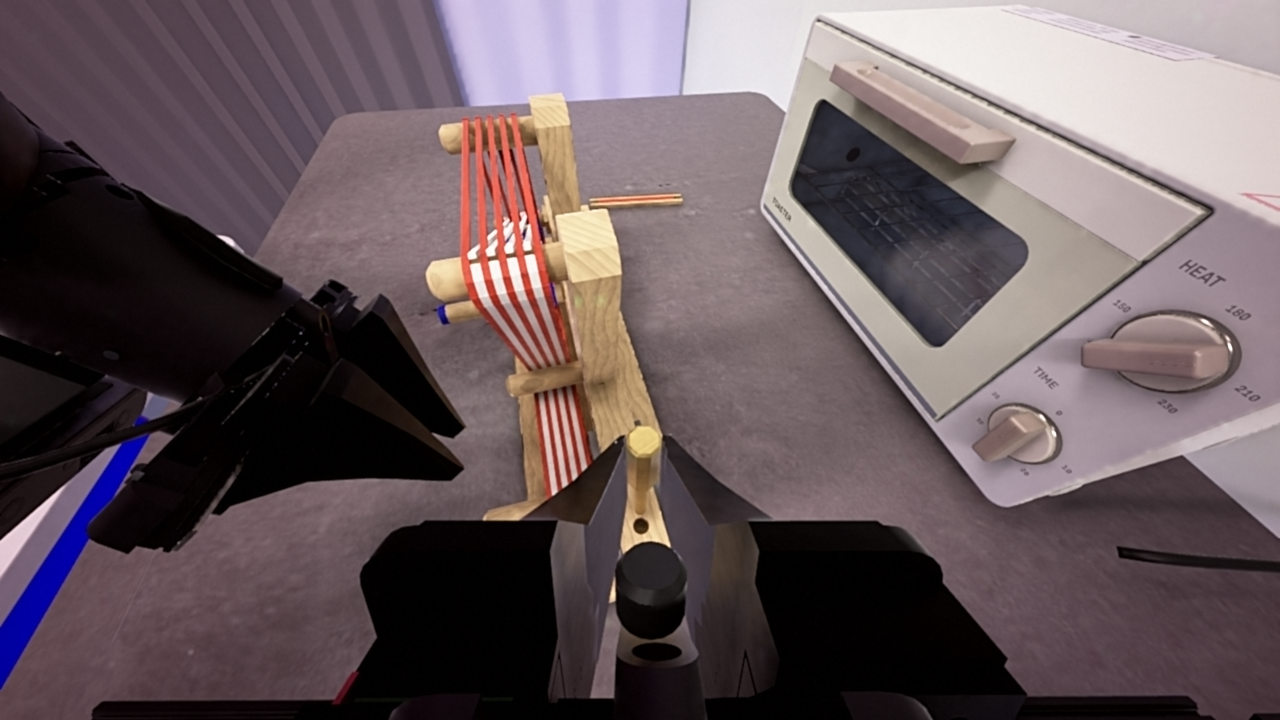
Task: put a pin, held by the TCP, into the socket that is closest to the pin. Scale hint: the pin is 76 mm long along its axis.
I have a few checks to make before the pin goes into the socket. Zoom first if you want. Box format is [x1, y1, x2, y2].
[580, 480, 680, 580]
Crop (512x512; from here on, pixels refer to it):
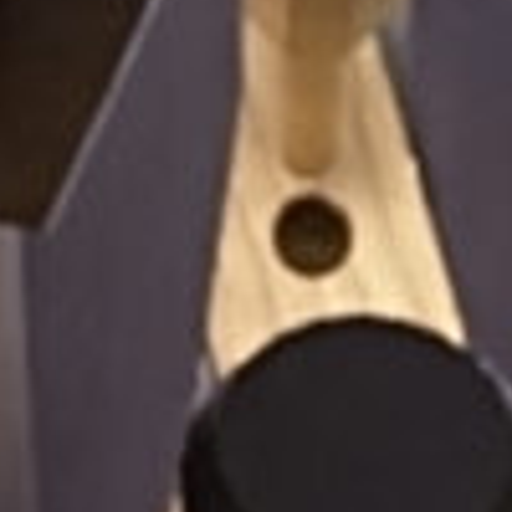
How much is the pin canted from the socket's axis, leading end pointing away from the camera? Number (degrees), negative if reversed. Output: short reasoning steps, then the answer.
If it were straight, the pin would be seen about 16° from end-on
It's seen about 16° from end-on
Its top leans 16 - 16 = 0°
Final answer: 0
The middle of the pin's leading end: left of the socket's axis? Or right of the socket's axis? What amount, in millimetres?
left, 1.0 mm
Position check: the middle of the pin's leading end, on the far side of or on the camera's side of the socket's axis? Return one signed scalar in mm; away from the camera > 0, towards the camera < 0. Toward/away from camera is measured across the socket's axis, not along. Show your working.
Leading end at (307, 151), socket at (312, 233)
Gap along the axis ≈ 0.6 mm
Pushed straight in, it lands at (307, 153)
Its miss has a component of 79.4 px away from the camera
Scale that way ≈ 11.05 px/mm
Offset = 79.4 / 11.05 = 7.2 mm
Final answer: +7.2
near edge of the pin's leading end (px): (305, 184)
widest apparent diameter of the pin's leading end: 65 px
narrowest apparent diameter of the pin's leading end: 62 px
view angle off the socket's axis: 14°
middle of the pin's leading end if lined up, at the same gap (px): (312, 232)
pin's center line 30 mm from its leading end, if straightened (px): (313, 44)
